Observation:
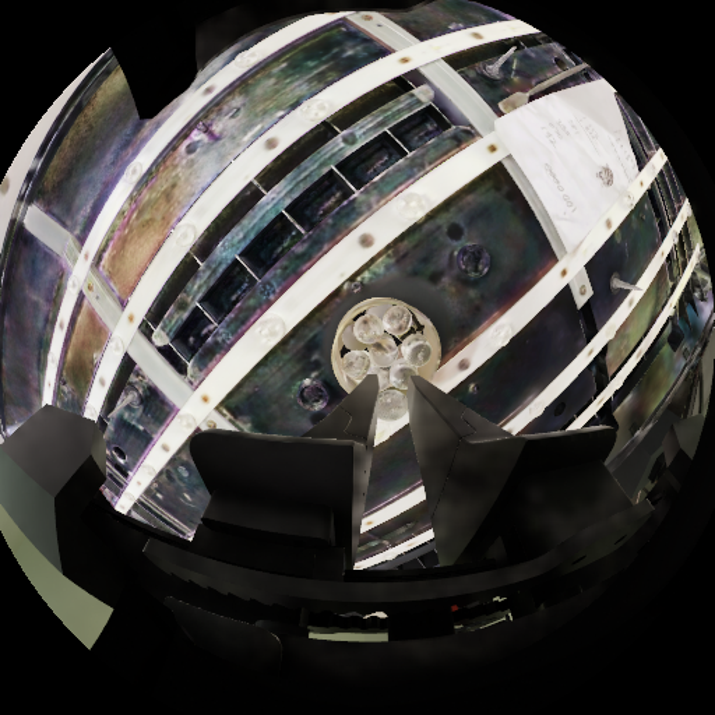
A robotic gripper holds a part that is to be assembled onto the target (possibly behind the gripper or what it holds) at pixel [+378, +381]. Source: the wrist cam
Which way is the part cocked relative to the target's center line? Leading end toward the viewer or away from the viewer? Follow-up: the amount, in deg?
toward, 2°
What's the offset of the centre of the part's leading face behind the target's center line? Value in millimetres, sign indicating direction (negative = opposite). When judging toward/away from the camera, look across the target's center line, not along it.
-3.3
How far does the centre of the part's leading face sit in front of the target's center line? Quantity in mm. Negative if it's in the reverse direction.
3.3
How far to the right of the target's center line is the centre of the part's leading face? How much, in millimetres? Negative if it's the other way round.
2.3
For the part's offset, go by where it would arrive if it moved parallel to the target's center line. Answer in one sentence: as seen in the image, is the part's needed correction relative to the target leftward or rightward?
Its needed correction is leftward.
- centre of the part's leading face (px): (390, 404)
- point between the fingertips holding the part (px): (390, 386)
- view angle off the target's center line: 27°
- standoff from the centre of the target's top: 31.3 mm
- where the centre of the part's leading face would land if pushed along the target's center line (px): (381, 374)
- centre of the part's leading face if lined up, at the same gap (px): (387, 412)
